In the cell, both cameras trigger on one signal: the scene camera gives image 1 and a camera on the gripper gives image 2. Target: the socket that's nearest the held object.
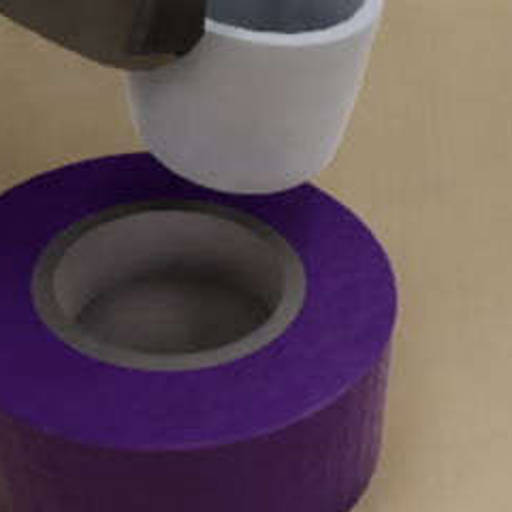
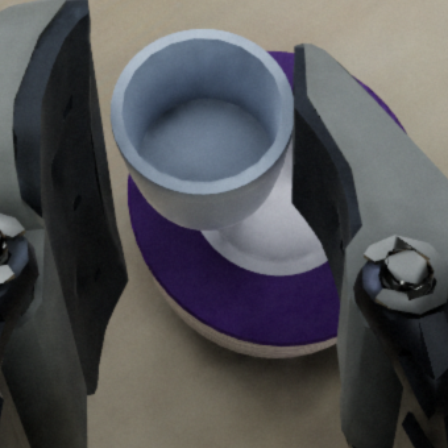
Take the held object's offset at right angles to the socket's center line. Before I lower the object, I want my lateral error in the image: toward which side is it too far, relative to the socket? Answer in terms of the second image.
The left.
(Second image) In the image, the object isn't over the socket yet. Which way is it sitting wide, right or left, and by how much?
Left, 12.9 mm
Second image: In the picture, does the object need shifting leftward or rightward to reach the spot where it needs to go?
It needs shifting rightward.
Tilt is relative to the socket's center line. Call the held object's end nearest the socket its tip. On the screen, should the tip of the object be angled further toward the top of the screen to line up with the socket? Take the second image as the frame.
Yes
